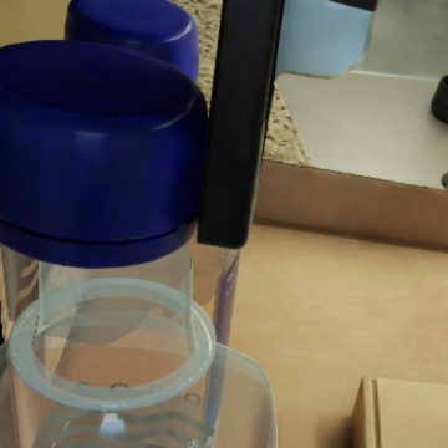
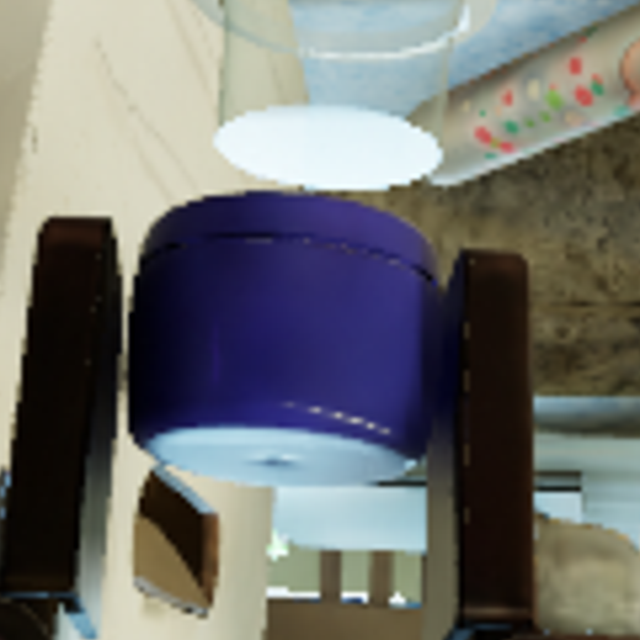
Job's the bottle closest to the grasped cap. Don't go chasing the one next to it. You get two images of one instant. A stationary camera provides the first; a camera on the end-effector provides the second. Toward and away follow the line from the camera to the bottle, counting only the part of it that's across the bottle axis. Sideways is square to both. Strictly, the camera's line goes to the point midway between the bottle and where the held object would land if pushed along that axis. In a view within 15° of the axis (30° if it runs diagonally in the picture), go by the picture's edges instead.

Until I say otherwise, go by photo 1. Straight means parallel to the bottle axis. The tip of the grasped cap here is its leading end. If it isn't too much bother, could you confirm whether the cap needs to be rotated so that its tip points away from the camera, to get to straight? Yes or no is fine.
Yes

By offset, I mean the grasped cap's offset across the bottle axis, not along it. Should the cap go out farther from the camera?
Yes

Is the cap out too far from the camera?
No

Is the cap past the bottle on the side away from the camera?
No

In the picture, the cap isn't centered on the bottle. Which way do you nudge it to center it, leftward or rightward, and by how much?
Rightward, 3.5 mm
